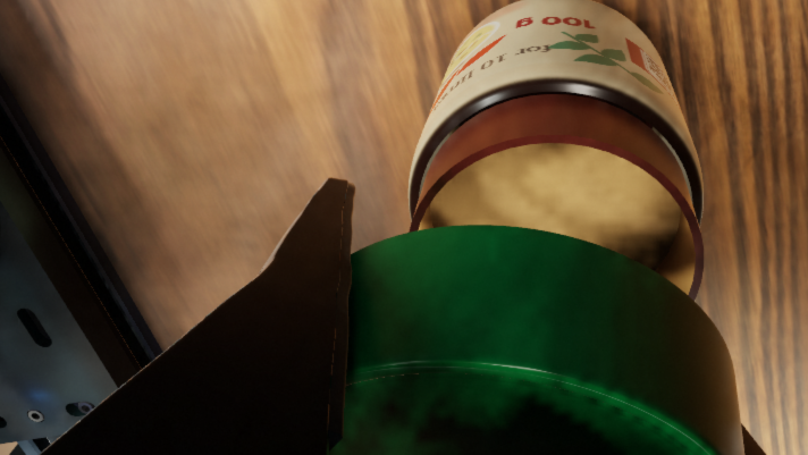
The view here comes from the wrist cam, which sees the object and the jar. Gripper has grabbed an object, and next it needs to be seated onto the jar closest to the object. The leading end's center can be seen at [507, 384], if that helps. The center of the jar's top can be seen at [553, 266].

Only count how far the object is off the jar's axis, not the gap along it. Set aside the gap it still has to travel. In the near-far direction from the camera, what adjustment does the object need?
Move it farther from the camera.

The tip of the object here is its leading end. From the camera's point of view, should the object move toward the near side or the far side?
Toward the far side.

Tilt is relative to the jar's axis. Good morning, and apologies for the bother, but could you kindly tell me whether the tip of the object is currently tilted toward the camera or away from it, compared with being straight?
Toward
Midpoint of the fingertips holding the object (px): [498, 291]
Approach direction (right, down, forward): [0.06, -0.44, 0.89]
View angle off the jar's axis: 37°
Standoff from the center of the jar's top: 36.4 mm
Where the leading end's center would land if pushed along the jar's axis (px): [519, 245]
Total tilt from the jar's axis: 10°
